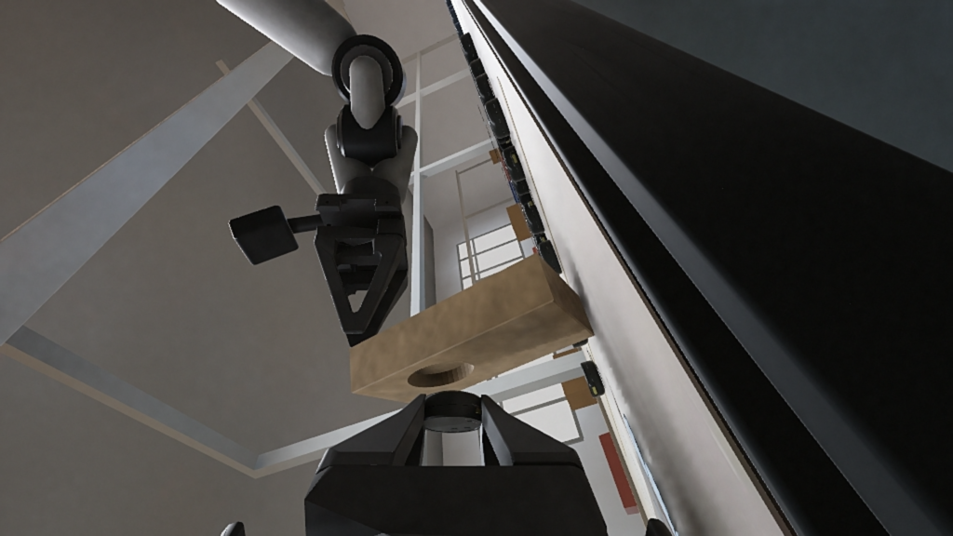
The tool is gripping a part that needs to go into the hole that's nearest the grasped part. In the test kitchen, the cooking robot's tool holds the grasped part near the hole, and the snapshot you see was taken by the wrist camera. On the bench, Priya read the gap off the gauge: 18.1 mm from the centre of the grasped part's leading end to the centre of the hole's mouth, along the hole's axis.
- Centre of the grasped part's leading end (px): (452, 396)
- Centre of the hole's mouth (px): (441, 375)
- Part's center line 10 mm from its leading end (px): (452, 419)
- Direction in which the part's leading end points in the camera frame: [-0.02, -0.82, 0.57]
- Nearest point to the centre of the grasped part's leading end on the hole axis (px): (447, 409)
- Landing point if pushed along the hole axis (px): (445, 359)
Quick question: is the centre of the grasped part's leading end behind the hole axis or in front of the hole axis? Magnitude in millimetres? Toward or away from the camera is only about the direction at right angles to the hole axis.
20.5 mm in front
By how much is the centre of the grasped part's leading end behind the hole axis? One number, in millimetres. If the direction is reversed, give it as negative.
-20.5
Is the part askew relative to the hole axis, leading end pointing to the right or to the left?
Right
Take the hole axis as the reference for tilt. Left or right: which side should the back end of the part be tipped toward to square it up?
Right
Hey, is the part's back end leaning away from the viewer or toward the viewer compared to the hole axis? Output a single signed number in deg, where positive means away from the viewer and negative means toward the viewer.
-1.4
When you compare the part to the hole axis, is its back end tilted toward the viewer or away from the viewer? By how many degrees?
1.4° toward
